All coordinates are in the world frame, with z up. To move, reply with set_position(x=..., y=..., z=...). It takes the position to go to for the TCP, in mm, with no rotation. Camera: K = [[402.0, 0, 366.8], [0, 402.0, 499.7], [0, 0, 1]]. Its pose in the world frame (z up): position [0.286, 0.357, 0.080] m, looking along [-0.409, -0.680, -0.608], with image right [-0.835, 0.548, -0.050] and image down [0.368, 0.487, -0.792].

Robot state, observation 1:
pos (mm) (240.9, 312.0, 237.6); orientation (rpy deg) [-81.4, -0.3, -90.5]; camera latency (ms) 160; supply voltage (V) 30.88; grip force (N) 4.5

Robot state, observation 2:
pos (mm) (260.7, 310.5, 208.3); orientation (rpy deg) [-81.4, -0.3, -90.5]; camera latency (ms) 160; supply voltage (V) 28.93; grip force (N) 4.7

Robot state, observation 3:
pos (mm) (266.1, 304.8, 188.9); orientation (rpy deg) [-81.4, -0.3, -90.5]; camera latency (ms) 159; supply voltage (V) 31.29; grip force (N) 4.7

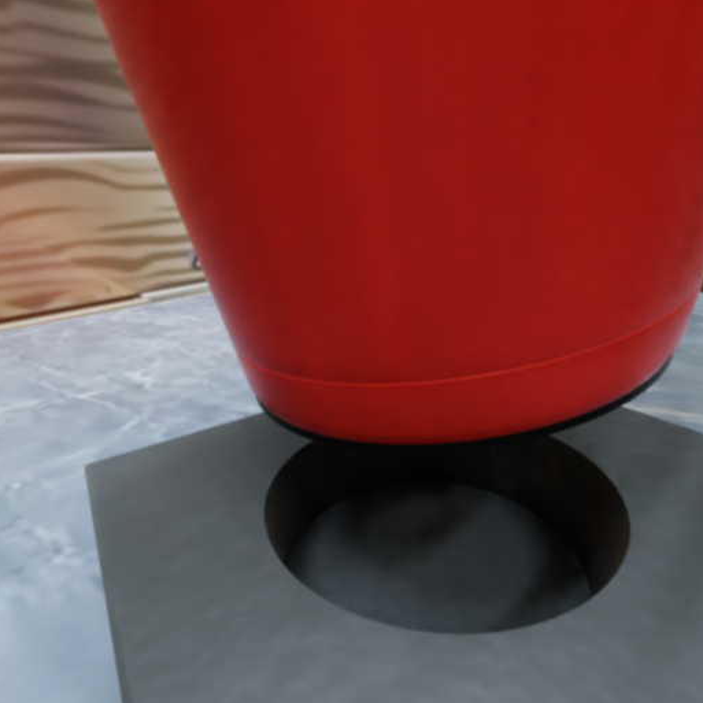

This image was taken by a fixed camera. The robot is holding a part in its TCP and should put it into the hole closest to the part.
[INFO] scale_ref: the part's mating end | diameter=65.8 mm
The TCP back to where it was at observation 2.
set_position(x=260.7, y=310.5, z=208.3)
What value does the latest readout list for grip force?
4.7 N
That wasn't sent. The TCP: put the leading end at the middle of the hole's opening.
set_position(x=269.9, y=309.6, z=163.1)
